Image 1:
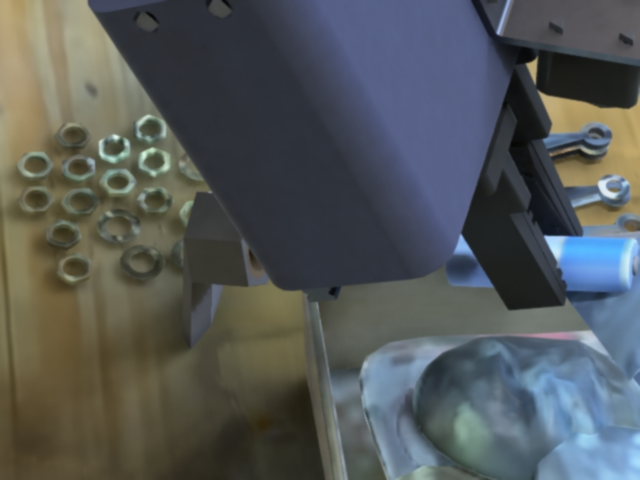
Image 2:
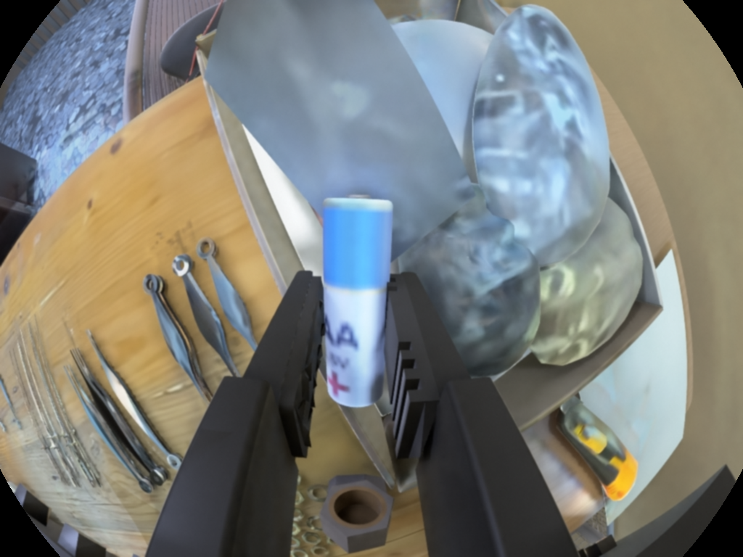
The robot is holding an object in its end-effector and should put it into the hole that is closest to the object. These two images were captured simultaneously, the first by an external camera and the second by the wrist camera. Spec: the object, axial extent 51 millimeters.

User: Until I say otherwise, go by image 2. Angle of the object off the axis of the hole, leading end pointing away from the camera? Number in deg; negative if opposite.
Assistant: +3
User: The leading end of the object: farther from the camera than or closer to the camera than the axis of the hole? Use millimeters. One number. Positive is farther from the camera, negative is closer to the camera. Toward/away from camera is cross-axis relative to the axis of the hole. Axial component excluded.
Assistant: +2.3
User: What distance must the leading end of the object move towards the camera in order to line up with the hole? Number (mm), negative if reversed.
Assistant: +2.3
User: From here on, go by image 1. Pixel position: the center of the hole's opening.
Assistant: (260, 240)
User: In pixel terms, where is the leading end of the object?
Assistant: (452, 259)
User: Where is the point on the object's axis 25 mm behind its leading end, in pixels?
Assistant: (541, 262)
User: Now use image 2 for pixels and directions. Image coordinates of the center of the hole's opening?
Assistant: (357, 506)
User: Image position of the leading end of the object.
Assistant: (355, 392)
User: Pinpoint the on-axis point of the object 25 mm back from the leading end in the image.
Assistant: (356, 308)
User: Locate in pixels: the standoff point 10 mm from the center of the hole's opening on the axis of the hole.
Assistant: (357, 493)
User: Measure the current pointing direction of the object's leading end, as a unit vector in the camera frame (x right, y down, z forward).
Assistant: [-0.03, 0.96, 0.28]
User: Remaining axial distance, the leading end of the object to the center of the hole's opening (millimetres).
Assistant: 55.6 mm
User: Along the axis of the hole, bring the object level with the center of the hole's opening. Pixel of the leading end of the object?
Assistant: (356, 502)
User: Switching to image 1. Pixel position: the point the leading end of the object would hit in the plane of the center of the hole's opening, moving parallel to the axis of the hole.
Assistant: (262, 245)
